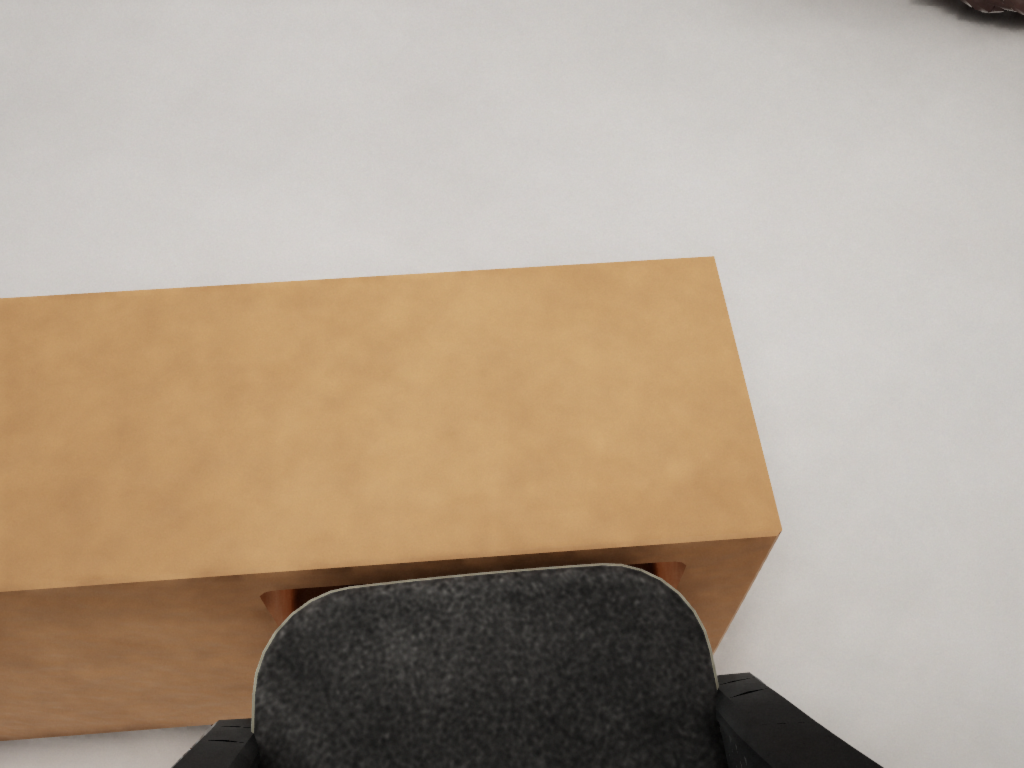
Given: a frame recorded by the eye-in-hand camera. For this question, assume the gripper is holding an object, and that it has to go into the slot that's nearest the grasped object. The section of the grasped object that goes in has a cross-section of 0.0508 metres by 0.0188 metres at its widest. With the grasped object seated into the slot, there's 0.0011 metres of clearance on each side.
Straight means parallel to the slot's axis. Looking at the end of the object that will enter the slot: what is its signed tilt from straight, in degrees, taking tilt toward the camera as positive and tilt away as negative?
4°
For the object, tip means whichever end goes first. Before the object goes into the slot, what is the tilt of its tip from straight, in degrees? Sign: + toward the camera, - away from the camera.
+4°
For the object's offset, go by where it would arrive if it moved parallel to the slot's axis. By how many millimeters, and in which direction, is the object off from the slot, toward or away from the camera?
9.1 mm toward the camera
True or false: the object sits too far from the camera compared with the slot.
False
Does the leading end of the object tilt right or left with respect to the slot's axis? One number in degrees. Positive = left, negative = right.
1
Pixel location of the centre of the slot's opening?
(477, 606)
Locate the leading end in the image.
(477, 594)
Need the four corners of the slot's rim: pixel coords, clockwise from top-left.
(257, 591), (688, 560), (665, 619), (289, 647)
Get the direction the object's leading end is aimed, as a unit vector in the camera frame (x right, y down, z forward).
[-0.10, -0.87, 0.49]
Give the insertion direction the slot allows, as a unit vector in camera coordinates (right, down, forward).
[-0.08, -0.83, 0.55]
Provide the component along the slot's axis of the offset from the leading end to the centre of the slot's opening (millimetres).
1.9 mm
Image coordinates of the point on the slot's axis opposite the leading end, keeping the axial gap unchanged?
(477, 620)
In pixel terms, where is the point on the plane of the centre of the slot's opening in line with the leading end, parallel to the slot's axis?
(476, 579)
